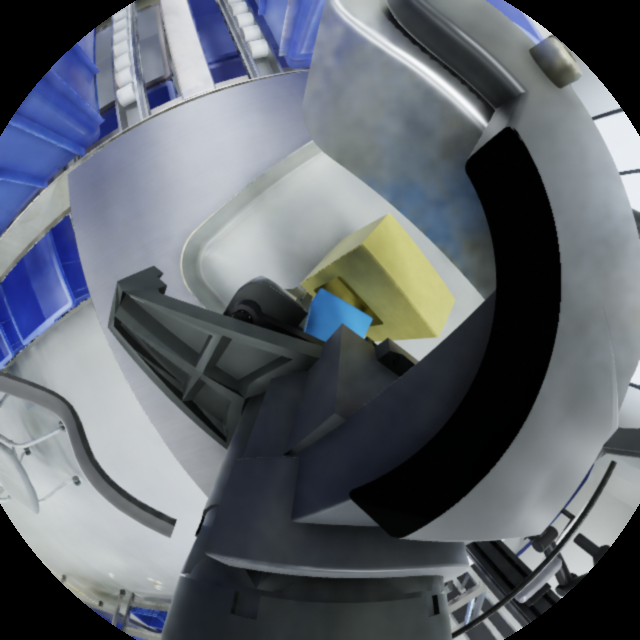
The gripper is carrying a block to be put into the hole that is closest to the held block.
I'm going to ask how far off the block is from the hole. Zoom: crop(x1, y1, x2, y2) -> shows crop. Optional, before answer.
crop(290, 230, 410, 350)
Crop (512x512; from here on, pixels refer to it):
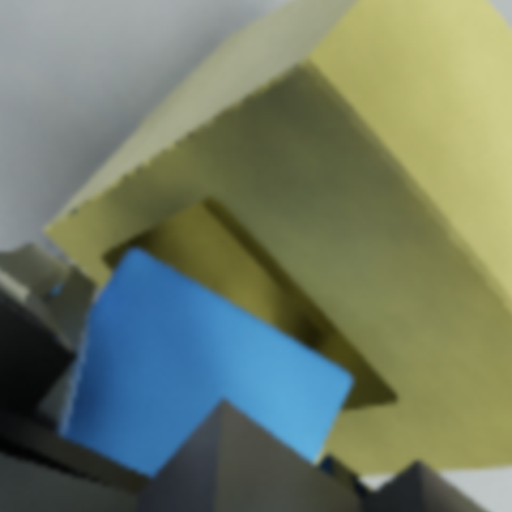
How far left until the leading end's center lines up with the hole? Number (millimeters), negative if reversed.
-0.5
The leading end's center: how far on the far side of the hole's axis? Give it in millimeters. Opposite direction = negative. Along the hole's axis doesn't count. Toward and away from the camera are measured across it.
+0.2
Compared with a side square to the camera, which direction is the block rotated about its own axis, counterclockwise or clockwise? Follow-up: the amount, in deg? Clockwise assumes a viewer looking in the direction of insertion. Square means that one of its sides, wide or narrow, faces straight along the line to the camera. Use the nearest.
Clockwise, 2.9 degrees
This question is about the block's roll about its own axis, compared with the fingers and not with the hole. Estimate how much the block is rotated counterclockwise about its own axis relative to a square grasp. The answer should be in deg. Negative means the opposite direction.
+12.9
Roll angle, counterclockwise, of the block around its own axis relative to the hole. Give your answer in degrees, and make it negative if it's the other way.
+18.8
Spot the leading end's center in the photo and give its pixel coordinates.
[214, 352]
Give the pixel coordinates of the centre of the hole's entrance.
[241, 323]
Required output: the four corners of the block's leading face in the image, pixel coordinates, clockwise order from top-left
[133, 240], [359, 372], [280, 445], [92, 336]
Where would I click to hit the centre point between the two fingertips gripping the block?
[172, 421]
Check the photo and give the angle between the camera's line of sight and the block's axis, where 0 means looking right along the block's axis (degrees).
63.3 degrees
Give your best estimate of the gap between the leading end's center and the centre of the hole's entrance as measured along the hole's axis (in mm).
6.8 mm
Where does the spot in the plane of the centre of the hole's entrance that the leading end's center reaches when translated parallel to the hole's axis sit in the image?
[238, 322]
